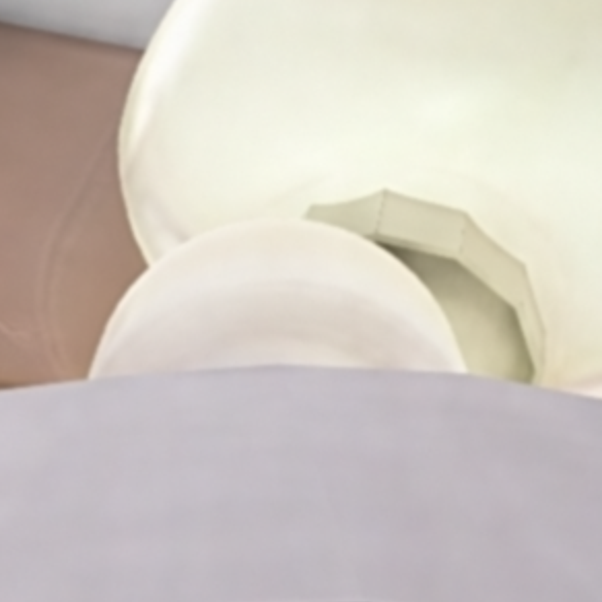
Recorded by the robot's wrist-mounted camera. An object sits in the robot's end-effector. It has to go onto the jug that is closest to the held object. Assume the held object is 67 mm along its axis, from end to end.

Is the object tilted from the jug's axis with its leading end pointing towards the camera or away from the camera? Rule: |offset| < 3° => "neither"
away

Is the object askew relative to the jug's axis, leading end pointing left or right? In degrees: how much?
left, 6°

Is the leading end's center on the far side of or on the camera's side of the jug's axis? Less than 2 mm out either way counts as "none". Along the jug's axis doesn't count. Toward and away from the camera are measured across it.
none

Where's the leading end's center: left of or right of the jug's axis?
left

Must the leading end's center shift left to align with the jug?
no

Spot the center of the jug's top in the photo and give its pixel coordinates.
(385, 368)

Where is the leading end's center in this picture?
(278, 397)

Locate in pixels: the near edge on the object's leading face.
(310, 218)

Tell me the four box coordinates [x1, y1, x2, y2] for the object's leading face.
[94, 216, 461, 565]

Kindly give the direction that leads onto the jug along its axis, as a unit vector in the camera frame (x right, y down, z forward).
[0.18, -0.57, 0.80]

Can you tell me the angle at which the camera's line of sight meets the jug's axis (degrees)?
36°

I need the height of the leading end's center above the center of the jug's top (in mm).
14.5 mm

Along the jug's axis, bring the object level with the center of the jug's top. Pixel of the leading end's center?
(293, 345)

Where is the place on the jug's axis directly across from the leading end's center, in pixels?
(375, 422)
